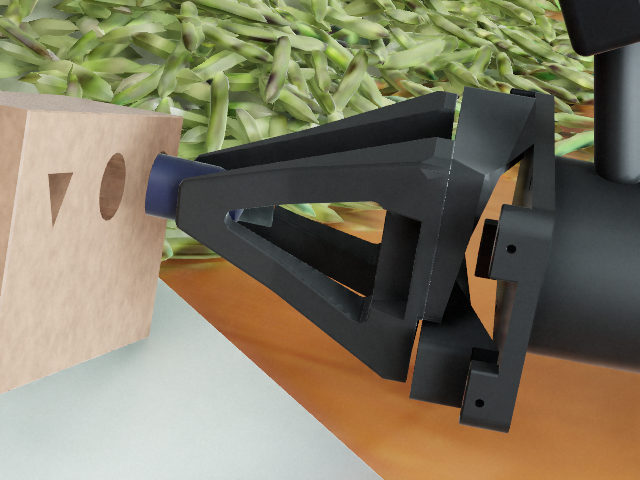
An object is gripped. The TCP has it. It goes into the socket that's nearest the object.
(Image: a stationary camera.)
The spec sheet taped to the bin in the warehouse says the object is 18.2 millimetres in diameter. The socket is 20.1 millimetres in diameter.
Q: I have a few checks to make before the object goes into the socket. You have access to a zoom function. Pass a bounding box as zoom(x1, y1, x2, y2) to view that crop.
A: zoom(20, 60, 280, 320)
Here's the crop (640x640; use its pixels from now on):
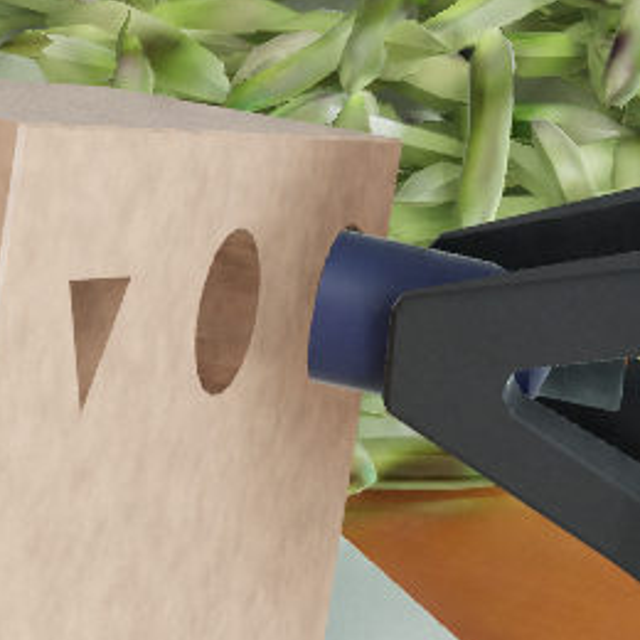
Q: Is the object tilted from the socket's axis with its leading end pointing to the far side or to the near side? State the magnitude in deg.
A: 8° to the near side
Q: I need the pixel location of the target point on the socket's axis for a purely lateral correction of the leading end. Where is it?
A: (320, 329)
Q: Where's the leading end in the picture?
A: (328, 305)
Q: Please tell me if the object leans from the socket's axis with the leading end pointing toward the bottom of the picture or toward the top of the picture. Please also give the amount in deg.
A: 1° up
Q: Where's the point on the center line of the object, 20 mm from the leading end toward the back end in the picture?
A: (493, 340)
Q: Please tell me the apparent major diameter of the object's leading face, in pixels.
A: 155
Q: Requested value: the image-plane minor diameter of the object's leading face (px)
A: 27
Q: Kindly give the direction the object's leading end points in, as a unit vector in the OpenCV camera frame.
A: [-0.98, -0.21, 0.06]
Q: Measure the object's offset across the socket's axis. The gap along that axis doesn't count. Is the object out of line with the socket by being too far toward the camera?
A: No
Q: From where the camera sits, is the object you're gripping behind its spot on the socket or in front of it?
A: Behind
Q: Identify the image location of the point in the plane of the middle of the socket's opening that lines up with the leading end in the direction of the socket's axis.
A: (236, 288)
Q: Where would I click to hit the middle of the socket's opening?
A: (228, 311)
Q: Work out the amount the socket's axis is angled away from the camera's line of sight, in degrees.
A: 70
